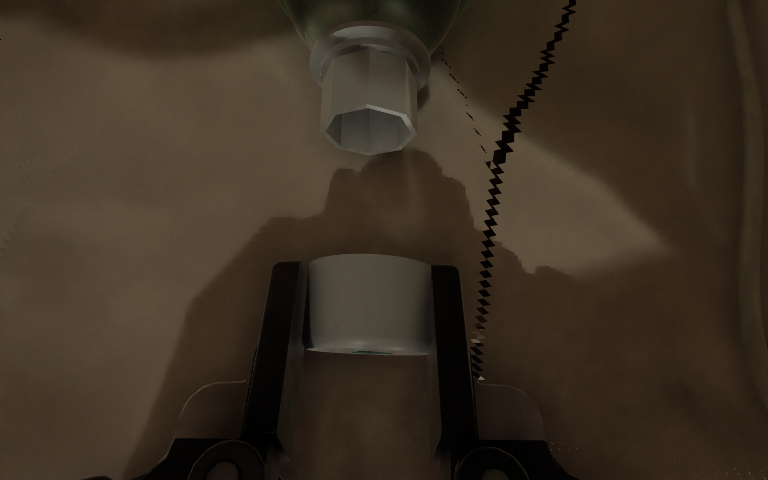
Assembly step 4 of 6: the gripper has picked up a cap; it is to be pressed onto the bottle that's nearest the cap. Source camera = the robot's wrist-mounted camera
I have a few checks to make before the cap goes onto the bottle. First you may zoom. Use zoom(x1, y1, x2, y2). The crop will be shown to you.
zoom(210, 10, 600, 400)
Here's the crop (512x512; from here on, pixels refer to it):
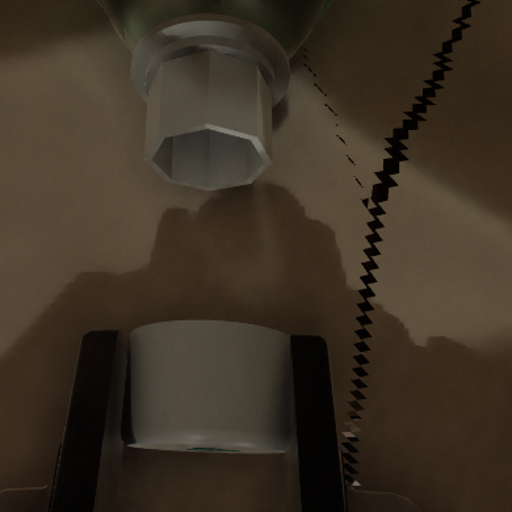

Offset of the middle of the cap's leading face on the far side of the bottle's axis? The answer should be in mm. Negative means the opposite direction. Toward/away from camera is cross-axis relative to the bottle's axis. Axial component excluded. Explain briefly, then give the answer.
Leading end at (212, 342), bottle at (207, 161)
Gap along the axis ≈ 34.7 mm
Pushed straight on, it lands at (217, 172)
Its miss has a component of 10.2 px away from the camera
Scale that way ≈ 2.59 px/mm
Offset = 10.2 / 2.59 = 3.9 mm
=> 3.9

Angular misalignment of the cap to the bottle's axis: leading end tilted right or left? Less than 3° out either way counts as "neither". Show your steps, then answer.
Leading end at (212, 342)
10 mm back along its center line: (209, 396)
If it were straight, that would be at (210, 397)
The difference has a component of 1.1 px left
At about 5.62 px/mm, that's 1.1 / 5.62 = 0.2 mm
Its rear end leans asin(0.2 / 10) = 1° that way, so its leading end points right
=> neither

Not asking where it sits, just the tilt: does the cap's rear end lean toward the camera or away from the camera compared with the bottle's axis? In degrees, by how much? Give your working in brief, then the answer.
If it were straight, the cap would be seen about 78° from end-on
It's seen about 77° from end-on
Its rear end leans 78 - 77 = 1° toward the camera, so its leading end points away from the camera
=> Toward, 1°

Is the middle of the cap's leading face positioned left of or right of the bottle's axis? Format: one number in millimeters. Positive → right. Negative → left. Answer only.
1.9

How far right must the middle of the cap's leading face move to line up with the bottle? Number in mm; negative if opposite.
-1.9
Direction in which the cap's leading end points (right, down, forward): [0.04, -0.95, 0.30]
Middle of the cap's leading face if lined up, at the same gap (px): (202, 337)
